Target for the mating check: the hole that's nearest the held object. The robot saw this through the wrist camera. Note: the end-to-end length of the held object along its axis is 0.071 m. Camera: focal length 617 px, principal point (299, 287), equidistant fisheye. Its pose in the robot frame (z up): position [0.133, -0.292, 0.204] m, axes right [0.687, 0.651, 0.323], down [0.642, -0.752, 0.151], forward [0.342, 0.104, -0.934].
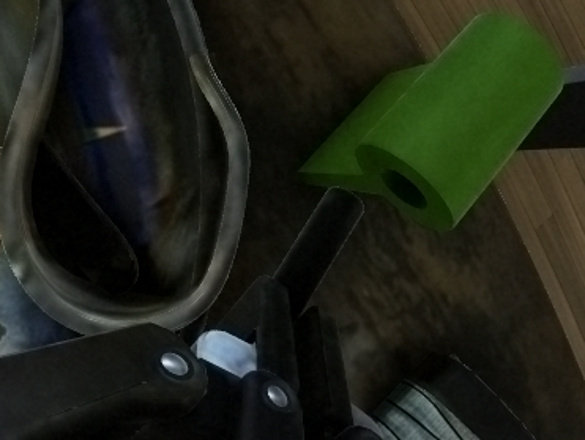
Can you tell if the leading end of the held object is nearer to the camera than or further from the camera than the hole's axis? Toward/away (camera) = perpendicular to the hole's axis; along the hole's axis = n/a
nearer

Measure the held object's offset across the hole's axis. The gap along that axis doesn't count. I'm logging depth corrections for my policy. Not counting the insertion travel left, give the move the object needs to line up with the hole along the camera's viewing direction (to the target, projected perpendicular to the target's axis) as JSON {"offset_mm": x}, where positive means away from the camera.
{"offset_mm": 3}

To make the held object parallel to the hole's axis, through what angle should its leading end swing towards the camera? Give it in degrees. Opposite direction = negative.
-2

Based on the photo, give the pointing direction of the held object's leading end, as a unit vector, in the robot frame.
[-0.16, 0.99, -0.03]

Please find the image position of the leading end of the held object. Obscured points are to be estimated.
(349, 195)

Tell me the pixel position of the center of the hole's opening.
(403, 189)

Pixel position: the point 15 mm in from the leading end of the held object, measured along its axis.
(316, 247)

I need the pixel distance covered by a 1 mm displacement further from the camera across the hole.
1.3

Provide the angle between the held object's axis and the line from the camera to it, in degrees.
76 degrees

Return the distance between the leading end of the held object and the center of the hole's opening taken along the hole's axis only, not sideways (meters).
0.011 m

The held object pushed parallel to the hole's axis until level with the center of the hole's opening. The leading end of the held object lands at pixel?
(378, 162)
